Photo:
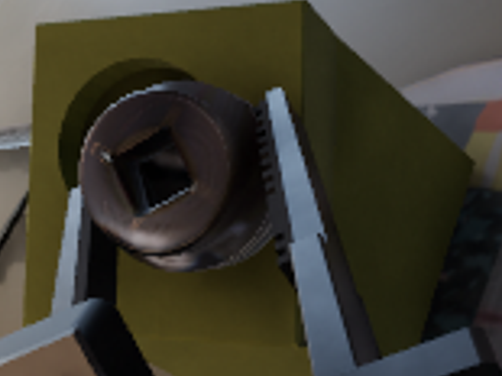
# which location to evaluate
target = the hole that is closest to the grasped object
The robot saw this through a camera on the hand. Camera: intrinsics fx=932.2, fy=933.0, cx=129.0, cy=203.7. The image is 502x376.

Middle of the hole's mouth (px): (135, 144)
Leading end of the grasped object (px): (206, 180)
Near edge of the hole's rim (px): (214, 170)
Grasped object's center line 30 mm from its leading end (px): (165, 174)
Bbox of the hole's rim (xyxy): [58, 58, 219, 232]
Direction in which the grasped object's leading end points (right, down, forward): [0.37, 0.02, 0.93]
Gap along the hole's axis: 0.0025 m
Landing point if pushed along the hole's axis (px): (210, 181)
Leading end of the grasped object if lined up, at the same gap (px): (131, 142)
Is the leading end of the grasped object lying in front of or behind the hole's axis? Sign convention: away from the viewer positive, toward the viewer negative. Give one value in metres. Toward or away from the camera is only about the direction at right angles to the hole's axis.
-0.0226
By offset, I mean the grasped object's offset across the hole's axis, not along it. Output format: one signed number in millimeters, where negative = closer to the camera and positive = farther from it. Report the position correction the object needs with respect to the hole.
22.6
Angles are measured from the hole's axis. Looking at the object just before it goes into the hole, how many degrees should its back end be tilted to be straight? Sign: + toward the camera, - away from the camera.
-3°
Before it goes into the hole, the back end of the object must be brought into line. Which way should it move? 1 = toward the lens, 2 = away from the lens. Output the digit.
2
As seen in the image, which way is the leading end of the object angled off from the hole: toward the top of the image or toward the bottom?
top
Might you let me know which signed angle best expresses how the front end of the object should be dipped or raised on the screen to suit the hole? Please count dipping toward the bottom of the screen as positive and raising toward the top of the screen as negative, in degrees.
+3°
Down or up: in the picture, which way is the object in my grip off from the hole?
down
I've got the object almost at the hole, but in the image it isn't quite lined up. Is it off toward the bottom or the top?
bottom
